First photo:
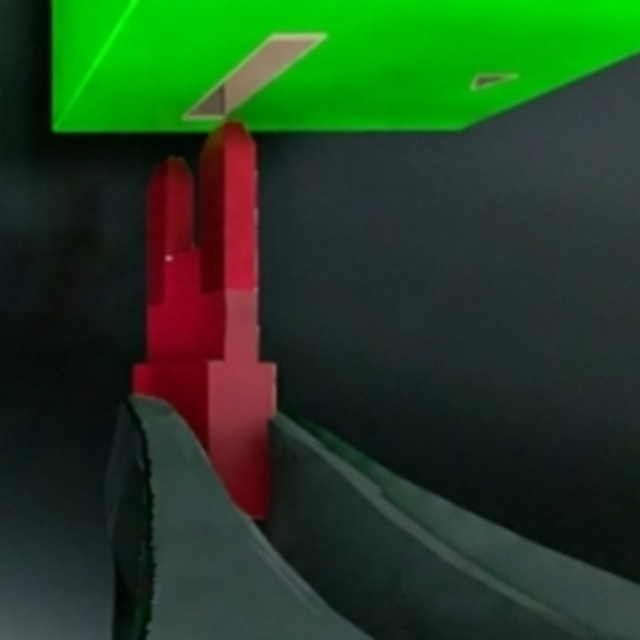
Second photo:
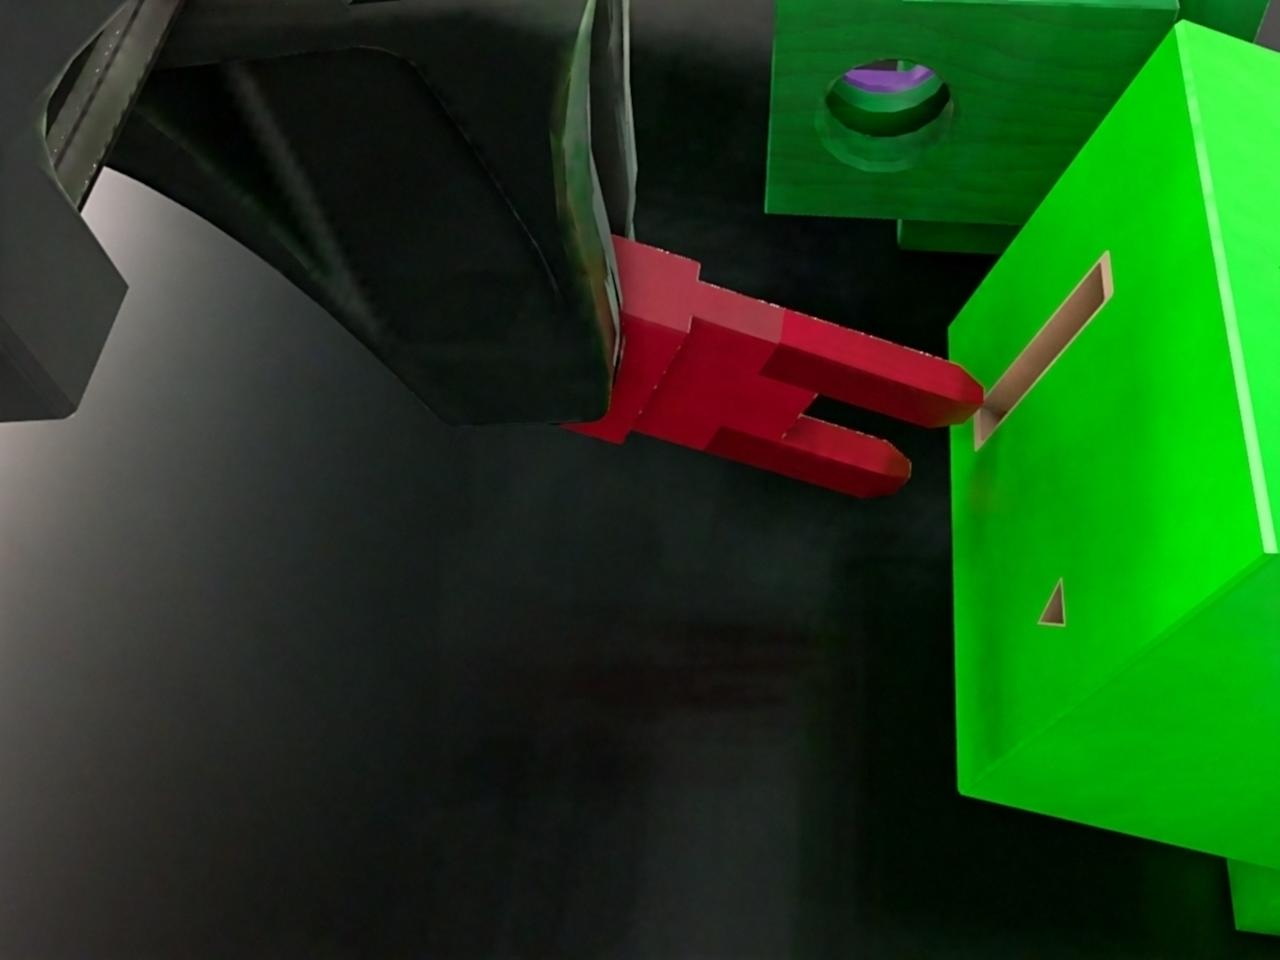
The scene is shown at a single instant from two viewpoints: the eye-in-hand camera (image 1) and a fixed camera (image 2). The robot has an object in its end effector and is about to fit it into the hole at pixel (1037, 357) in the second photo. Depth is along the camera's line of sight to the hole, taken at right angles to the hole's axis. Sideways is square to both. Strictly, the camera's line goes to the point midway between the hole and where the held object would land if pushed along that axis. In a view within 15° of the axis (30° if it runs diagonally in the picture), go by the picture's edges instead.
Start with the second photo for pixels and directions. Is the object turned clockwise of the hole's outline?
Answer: Yes.
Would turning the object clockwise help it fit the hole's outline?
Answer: No.
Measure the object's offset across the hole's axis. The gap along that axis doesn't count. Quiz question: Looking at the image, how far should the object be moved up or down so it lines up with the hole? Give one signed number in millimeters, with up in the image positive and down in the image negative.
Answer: +13 mm
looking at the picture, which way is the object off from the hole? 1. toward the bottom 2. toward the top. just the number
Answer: 1
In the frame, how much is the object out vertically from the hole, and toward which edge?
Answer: 13 mm, toward the bottom edge
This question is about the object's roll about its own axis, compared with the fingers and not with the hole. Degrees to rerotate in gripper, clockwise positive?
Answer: -6°
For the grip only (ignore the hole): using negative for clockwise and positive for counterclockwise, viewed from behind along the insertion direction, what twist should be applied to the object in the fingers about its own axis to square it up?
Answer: 6°
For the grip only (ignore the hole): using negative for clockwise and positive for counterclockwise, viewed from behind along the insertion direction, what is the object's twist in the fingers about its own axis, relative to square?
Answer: -6°
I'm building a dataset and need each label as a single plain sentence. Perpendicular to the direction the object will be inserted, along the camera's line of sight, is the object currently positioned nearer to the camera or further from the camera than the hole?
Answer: It is positioned further from the camera.
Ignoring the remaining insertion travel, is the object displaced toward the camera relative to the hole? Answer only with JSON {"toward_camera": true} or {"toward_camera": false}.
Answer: {"toward_camera": false}
